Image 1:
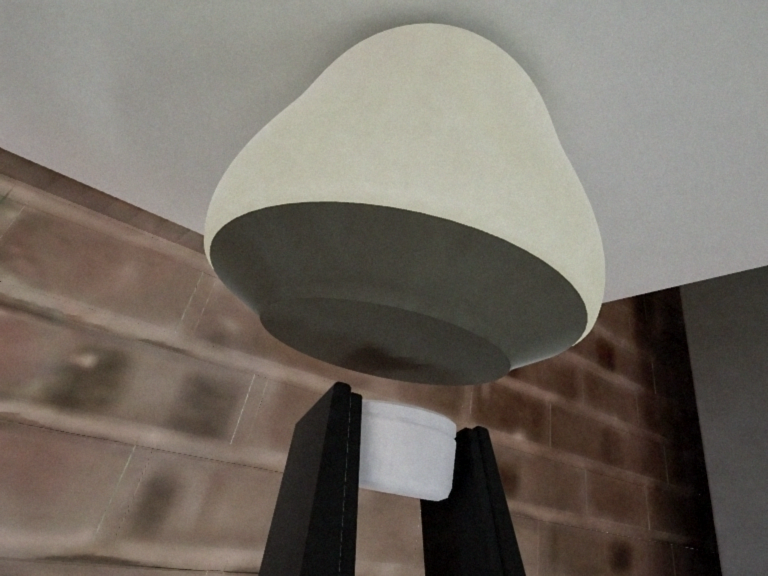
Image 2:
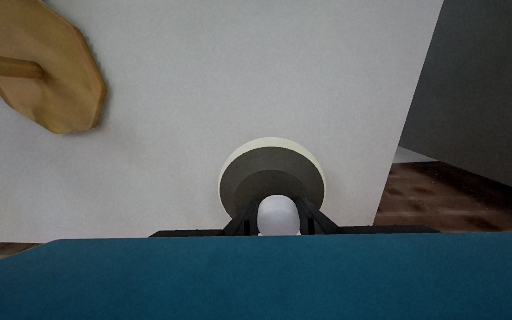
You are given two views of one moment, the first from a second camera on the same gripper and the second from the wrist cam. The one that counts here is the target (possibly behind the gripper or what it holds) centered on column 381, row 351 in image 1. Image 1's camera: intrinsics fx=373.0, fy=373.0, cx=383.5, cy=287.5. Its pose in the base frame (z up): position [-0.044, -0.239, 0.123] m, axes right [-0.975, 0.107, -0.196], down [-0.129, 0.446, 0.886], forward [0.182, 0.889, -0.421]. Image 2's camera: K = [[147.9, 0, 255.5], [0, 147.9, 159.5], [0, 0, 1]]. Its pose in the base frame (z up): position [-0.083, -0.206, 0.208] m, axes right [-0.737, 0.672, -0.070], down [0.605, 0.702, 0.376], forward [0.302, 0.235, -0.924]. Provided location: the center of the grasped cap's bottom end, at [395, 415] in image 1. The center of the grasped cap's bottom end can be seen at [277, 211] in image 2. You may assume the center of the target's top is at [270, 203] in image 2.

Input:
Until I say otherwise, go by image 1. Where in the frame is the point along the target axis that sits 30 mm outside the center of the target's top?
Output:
[358, 465]
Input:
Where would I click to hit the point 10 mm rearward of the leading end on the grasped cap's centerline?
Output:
[390, 456]
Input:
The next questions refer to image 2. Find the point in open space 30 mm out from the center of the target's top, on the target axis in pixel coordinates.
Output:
[271, 229]
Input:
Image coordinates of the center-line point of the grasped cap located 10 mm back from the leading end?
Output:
[278, 219]
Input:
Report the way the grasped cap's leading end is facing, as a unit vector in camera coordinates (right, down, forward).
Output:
[0.09, -0.30, 0.95]
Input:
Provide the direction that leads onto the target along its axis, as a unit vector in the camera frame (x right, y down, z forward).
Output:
[0.07, -0.38, 0.92]
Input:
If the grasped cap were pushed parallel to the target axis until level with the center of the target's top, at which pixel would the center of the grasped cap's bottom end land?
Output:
[276, 198]
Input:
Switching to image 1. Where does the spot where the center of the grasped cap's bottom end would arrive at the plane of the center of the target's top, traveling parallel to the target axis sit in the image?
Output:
[406, 355]
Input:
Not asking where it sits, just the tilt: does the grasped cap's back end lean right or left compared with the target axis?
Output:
right
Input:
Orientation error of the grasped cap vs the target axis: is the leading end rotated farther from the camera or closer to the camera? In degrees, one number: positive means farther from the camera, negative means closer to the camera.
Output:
4
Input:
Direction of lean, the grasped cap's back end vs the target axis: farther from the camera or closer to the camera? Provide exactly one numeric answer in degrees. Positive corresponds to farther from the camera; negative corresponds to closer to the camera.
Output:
-4
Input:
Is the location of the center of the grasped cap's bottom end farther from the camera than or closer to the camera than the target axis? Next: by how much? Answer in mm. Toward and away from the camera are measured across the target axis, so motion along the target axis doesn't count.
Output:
2 mm closer
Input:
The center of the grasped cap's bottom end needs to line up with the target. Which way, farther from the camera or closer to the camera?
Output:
farther
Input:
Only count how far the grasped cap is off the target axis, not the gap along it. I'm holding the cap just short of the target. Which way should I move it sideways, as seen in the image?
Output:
Left.
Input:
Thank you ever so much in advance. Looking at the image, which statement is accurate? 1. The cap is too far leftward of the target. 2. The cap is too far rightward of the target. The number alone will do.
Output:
2
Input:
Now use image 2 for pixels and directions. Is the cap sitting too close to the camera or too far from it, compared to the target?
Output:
Too close
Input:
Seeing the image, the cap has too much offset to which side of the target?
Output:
The right
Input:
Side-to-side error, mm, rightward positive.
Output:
5 mm
